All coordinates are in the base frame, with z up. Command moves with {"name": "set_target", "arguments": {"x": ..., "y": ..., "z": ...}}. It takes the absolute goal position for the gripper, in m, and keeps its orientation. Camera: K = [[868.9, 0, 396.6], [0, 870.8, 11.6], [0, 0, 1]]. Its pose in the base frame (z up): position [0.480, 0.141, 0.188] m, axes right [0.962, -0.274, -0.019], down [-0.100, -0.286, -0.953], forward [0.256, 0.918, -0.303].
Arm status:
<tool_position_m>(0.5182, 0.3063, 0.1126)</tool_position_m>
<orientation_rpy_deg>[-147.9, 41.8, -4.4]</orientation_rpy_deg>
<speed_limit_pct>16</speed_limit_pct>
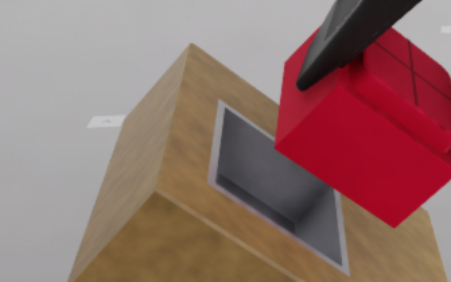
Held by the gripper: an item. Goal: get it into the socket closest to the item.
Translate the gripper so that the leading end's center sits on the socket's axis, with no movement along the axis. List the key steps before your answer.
Now at (0.5182, 0.3063, 0.1126)
Move by (-0.0023, 0.0001, 0.0021)
x: 0.5182 - 0.0023 = 0.5159
y: 0.3063 + 0.0001 = 0.3064
z: 0.1126 + 0.0021 = 0.1147
So: {"name": "set_target", "arguments": {"x": 0.5159, "y": 0.3064, "z": 0.1147}}
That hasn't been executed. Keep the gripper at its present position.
{"name": "set_target", "arguments": {"x": 0.5182, "y": 0.3063, "z": 0.1126}}
